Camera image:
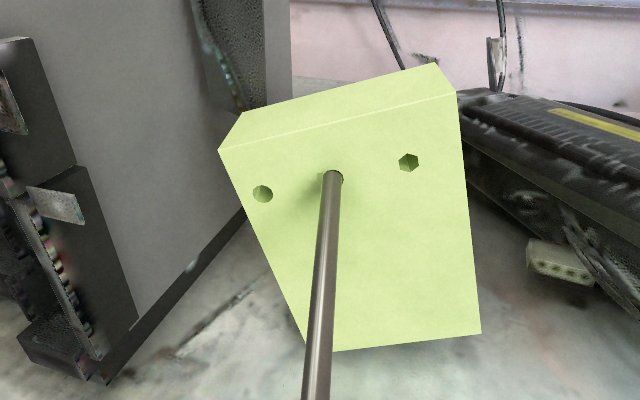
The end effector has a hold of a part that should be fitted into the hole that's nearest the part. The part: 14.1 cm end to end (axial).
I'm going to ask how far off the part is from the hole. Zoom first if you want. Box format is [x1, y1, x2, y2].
[280, 140, 410, 270]
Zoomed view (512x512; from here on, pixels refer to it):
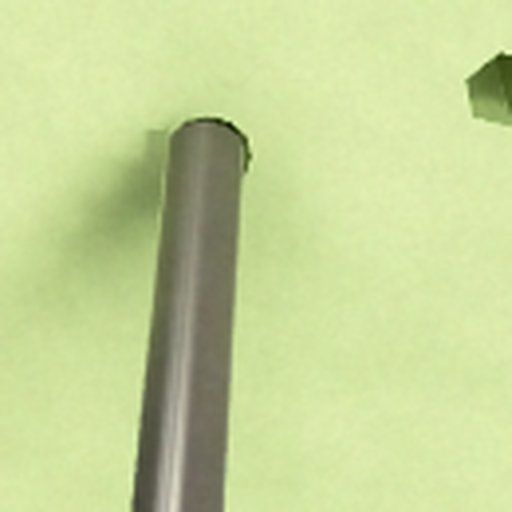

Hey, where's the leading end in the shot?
(205, 148)

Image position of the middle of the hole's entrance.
(208, 154)

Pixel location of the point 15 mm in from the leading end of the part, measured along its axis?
(192, 318)

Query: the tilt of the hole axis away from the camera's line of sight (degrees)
30

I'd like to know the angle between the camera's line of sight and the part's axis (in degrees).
48

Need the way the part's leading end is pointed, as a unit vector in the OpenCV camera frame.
[0.08, -0.77, 0.63]

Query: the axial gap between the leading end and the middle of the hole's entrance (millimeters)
2.1

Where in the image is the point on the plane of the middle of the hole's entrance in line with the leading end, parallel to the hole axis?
(206, 134)

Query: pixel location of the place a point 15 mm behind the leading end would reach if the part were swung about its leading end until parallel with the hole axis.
(194, 264)

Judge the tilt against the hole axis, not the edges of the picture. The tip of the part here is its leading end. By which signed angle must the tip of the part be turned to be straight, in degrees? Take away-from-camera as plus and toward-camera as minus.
+18°

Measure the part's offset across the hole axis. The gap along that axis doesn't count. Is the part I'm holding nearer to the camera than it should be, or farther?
It's nearer than it should be.

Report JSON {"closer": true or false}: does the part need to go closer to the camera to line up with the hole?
{"closer": false}

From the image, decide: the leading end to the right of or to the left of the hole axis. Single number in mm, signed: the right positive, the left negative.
-0.3
